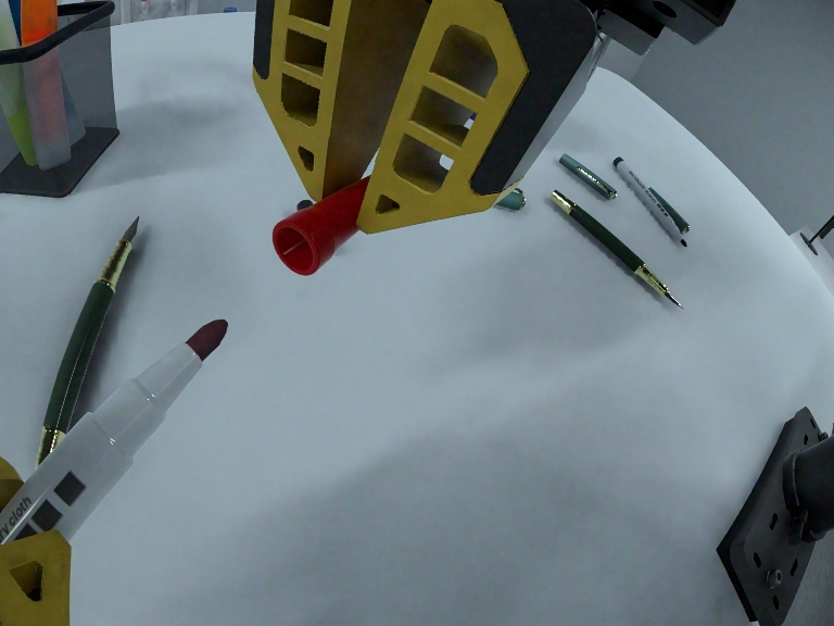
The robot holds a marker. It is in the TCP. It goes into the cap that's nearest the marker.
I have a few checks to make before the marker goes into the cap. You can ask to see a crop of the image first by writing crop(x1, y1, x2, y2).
crop(50, 140, 440, 530)
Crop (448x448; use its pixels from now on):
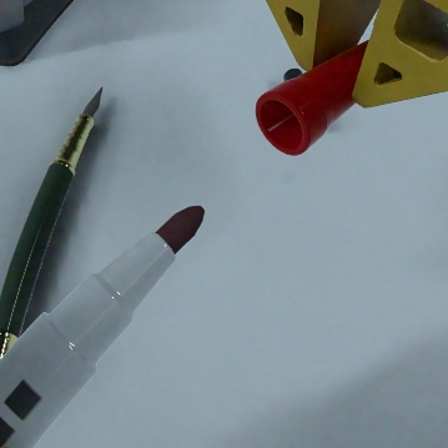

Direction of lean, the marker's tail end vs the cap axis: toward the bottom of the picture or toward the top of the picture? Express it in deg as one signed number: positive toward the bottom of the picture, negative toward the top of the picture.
+3

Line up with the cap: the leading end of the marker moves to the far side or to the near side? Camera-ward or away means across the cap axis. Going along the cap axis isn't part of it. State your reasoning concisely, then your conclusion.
Leading end at (202, 208), cap at (280, 125)
Gap along the axis ≈ 24.6 mm
Pushed straight in, it lands at (299, 130)
Its miss has a component of 12.5 px to the near side
Scale that way ≈ 3.17 px/mm
Offset = 12.5 / 3.17 = 3.9 mm
Answer: far side

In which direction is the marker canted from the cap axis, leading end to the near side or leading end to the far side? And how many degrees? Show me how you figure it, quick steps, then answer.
If it were straight, the marker would be seen about 67° from end-on
It's seen about 73° from end-on
Its tail end leans 73 - 67 = 6° to the far side, so its leading end points to the near side
Answer: 6 degrees to the near side
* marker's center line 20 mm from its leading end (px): (111, 297)
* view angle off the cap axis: 54 degrees
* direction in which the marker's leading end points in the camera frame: [0.51, -0.63, 0.58]
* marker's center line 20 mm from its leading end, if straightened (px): (107, 291)
